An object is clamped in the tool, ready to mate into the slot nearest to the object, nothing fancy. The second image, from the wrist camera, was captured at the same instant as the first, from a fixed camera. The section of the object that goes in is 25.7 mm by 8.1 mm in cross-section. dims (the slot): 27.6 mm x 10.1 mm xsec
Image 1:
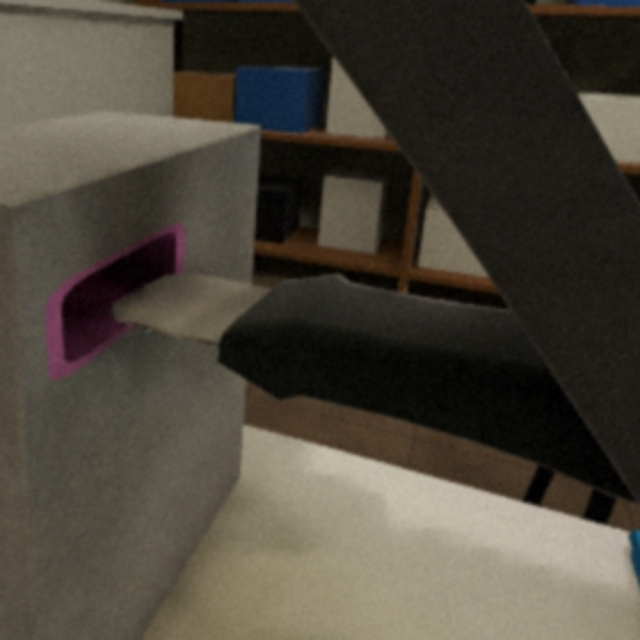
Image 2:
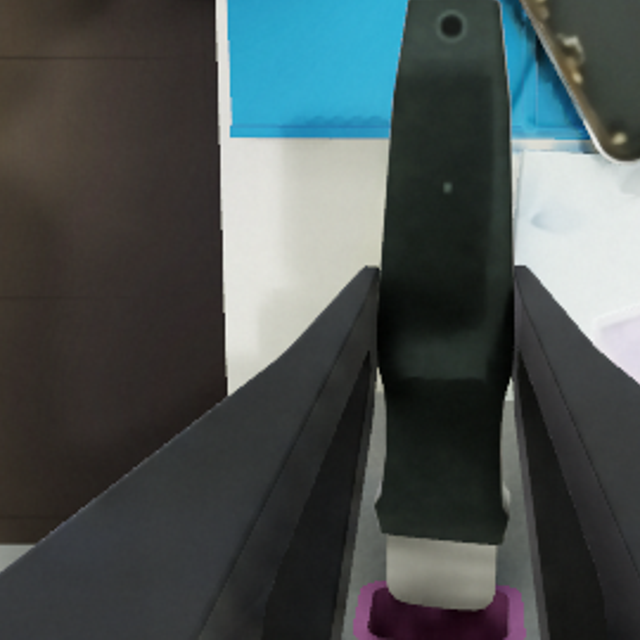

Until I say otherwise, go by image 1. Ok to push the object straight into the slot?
No. Turn the object 5° counterclockwise, as seen from its rear end. Then push it straight in.
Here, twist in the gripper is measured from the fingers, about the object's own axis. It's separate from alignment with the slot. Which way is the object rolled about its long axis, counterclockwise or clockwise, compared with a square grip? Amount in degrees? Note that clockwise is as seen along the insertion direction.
Clockwise, 7°
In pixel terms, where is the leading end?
x=139, y=289
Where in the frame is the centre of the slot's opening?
x=127, y=290
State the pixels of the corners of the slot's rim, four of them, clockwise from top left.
x=61, y=290, x=176, y=227, x=175, y=290, x=64, y=371
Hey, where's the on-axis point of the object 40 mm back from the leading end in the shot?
x=467, y=363
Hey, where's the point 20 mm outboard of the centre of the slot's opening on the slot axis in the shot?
x=271, y=322
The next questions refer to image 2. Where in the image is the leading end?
x=439, y=606
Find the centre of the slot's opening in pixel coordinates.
x=440, y=612
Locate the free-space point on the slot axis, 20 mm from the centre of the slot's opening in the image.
x=443, y=521
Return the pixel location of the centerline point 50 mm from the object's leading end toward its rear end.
x=446, y=367
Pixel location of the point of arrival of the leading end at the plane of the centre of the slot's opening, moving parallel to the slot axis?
x=439, y=614
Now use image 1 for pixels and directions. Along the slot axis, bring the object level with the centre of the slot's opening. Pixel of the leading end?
x=127, y=287
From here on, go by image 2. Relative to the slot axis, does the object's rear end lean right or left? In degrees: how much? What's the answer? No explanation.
Left, 1°
